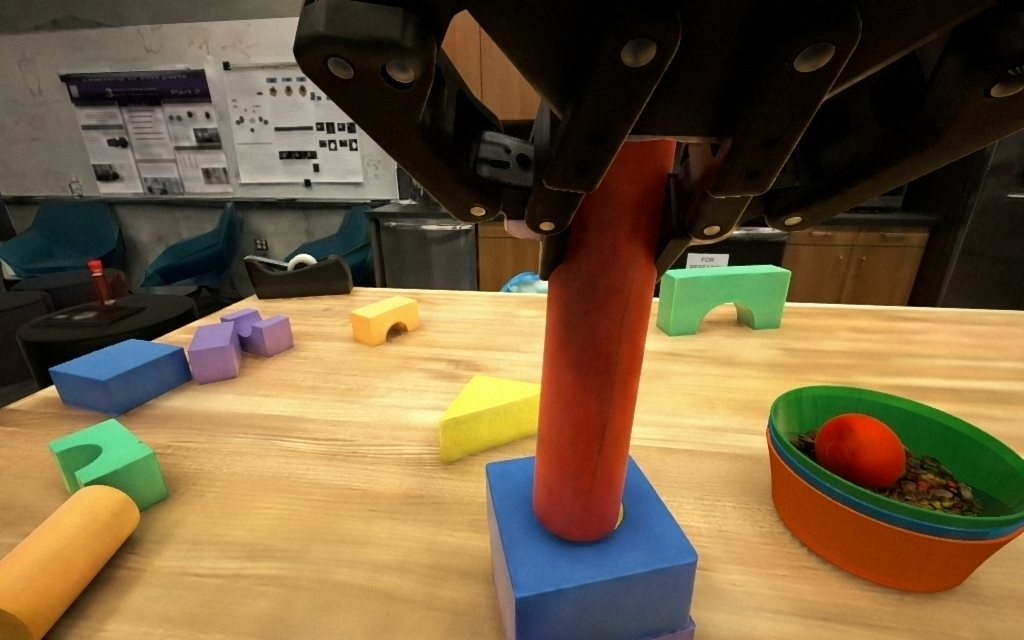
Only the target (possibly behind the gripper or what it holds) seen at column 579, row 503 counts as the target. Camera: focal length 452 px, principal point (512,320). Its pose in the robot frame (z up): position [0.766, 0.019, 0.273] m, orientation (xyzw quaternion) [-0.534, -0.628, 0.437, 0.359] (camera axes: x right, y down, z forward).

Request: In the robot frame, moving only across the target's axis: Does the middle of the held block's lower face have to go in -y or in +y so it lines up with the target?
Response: +y
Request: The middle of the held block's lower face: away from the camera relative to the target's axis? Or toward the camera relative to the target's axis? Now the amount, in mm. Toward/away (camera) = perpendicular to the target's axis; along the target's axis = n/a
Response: 6 mm toward
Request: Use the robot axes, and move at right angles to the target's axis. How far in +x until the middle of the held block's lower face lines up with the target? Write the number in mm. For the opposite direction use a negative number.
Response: -6
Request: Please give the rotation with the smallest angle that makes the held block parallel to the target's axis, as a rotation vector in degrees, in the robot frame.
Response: [3, -1, 0]
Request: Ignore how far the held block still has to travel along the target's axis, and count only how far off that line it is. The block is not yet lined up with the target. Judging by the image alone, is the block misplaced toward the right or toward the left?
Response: Toward the left
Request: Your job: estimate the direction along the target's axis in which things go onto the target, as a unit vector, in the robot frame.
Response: [0.00, 0.00, -1.00]
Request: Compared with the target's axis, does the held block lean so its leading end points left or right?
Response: Left
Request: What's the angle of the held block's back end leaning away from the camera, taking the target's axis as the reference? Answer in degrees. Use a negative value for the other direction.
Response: -1
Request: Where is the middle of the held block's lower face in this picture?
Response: (575,507)
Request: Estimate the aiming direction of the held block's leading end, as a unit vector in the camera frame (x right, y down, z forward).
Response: [-0.04, 0.92, 0.39]
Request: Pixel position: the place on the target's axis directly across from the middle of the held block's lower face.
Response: (580,498)
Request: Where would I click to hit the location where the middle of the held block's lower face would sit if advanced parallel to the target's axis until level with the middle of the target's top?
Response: (574,512)
